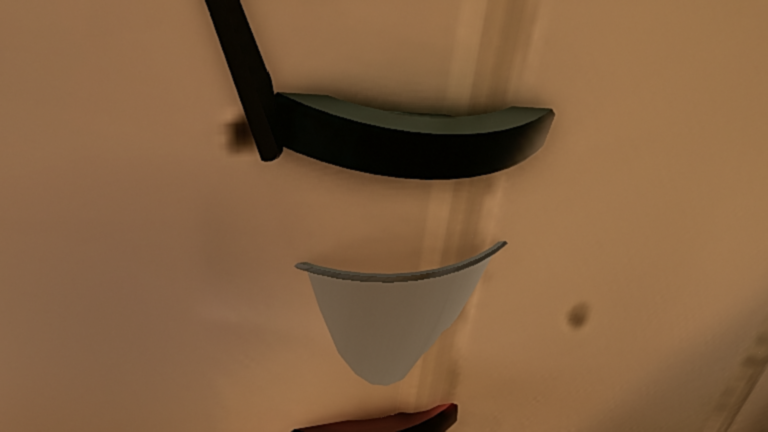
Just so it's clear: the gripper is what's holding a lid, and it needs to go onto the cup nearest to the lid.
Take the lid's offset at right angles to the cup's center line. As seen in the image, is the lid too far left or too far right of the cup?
Too far left
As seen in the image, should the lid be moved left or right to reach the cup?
Right
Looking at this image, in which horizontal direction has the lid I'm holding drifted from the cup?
To the left.
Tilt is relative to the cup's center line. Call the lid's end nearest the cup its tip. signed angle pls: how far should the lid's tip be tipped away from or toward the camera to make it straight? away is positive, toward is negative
-4°
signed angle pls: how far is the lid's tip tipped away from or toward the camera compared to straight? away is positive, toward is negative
+4°
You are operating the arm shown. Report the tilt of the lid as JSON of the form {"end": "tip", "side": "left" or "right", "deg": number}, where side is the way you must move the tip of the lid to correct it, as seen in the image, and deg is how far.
{"end": "tip", "side": "right", "deg": 8}
